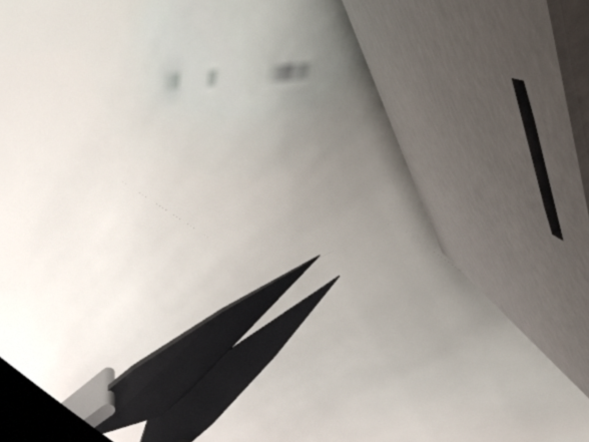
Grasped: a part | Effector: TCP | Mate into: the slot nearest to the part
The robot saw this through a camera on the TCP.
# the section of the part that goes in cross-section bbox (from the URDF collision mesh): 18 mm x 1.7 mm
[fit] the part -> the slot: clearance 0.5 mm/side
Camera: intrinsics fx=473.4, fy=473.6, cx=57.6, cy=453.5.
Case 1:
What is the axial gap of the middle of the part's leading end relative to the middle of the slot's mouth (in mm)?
19.3

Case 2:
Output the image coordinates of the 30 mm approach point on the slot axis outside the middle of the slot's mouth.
(257, 329)

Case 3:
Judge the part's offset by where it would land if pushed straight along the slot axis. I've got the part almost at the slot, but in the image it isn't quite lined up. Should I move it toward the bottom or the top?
bottom

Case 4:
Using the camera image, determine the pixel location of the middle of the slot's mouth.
(539, 165)

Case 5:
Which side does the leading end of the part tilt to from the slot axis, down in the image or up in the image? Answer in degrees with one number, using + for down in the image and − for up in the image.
-10

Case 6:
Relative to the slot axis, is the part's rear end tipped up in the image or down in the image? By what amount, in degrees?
10° down

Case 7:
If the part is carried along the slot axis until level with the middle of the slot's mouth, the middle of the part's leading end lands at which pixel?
(528, 145)

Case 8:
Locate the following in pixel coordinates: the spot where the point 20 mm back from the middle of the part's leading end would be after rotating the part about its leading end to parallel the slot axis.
(189, 350)

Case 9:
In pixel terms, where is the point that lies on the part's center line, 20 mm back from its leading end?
(204, 370)

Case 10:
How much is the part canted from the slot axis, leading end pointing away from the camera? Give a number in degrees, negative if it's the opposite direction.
-2

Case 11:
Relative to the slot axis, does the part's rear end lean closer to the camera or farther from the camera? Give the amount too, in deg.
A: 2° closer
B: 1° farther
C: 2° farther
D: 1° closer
C

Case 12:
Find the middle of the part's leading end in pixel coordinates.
(330, 265)

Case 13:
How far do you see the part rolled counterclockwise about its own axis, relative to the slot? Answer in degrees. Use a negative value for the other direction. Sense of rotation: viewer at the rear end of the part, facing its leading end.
-5

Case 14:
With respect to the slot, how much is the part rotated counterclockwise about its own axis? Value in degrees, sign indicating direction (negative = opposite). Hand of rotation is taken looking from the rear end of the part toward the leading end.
-5

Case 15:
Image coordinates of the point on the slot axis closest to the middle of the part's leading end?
(339, 281)
